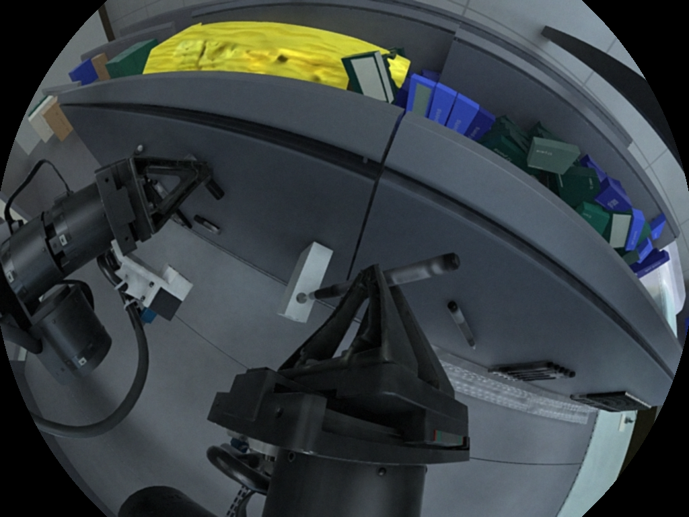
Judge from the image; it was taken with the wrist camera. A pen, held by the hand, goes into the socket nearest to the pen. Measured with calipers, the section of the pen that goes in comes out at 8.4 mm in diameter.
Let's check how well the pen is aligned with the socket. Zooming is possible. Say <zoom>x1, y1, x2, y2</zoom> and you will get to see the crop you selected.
<zoom>250, 240, 350, 340</zoom>
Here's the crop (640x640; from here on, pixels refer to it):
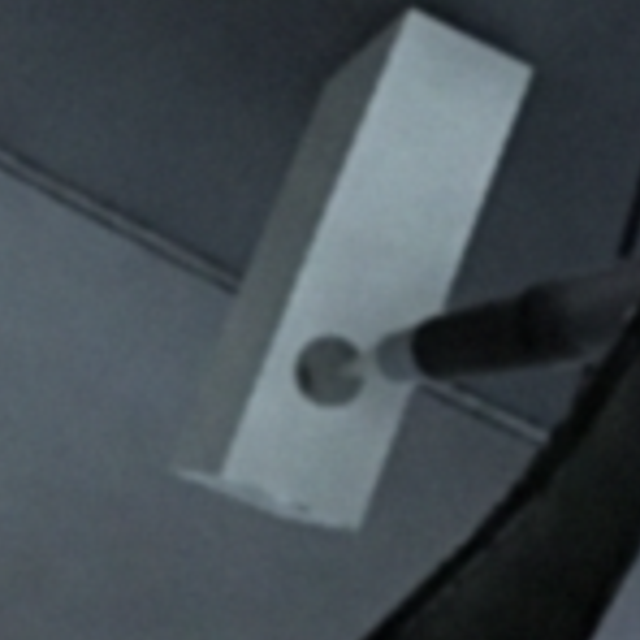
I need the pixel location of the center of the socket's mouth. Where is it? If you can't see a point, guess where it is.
(330,371)
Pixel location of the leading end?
(338,371)
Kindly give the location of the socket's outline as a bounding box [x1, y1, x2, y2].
[295, 335, 365, 407]
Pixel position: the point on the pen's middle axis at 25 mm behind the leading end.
(443,348)
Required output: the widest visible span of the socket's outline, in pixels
73
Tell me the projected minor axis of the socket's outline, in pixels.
69
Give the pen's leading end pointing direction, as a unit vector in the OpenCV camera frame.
[-0.65, 0.24, 0.72]
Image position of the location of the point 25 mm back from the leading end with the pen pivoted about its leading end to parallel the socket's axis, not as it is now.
(390,361)
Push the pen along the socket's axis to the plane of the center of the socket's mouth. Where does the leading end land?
(333,372)
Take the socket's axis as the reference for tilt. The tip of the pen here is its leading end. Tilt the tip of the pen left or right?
Right
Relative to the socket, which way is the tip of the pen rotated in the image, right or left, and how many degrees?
Left, 16.3 degrees
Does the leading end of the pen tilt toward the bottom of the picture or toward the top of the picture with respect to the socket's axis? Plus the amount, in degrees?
4.4° down
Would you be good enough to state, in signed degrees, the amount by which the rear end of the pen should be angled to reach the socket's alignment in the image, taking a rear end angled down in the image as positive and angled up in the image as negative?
+4.4°
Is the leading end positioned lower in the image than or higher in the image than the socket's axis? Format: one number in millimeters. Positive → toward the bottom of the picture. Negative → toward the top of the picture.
0
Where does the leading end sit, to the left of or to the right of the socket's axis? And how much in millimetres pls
0 mm
